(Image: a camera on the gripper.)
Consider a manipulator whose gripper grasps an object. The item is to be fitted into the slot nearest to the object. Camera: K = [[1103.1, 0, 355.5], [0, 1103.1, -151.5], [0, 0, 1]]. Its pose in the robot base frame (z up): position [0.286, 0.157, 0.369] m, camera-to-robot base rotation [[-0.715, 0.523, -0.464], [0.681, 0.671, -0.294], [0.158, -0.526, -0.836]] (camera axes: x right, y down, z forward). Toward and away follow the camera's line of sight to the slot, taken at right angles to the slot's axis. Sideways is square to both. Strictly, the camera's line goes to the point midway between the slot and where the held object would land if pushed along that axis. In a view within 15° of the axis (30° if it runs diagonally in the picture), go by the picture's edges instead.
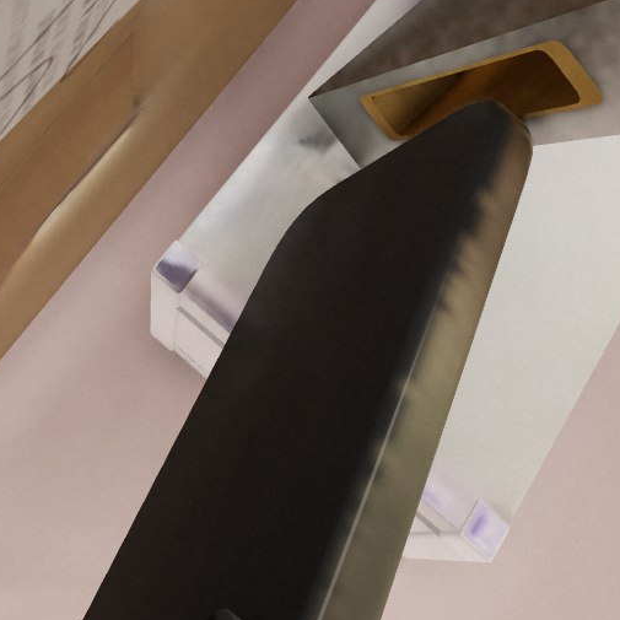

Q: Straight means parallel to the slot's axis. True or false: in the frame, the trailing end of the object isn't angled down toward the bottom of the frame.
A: False
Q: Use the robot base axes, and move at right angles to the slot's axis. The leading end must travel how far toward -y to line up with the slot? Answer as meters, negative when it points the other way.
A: 0.0010
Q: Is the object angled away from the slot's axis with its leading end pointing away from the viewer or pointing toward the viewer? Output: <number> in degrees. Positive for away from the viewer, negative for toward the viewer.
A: 18
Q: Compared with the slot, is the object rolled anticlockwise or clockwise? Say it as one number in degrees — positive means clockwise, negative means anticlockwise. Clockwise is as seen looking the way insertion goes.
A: -1
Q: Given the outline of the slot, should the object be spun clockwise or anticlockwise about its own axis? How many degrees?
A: Clockwise, 1°
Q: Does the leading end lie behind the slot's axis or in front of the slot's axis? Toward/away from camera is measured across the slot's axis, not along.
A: Behind
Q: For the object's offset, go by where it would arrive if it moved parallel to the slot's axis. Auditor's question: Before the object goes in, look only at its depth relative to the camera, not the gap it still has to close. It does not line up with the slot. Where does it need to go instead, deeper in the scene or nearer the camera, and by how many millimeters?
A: Nearer the camera, 14.4 mm
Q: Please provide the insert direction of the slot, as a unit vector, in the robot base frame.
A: [-1.00, 0.00, 0.00]
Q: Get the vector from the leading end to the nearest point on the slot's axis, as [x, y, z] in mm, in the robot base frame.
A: [0.0, -1.0, 14.5]
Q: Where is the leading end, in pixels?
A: (409, 161)
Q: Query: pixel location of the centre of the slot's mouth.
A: (459, 99)
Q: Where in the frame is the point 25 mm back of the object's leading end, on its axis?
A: (363, 266)
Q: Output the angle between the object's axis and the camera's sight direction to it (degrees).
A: 55°
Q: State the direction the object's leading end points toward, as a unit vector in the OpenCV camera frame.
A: [0.37, -0.56, 0.74]
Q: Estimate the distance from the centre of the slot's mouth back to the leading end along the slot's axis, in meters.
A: 0.0107 m
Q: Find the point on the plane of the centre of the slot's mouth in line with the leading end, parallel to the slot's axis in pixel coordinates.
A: (445, 127)
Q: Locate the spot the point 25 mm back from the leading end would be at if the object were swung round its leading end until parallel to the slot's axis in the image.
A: (318, 248)
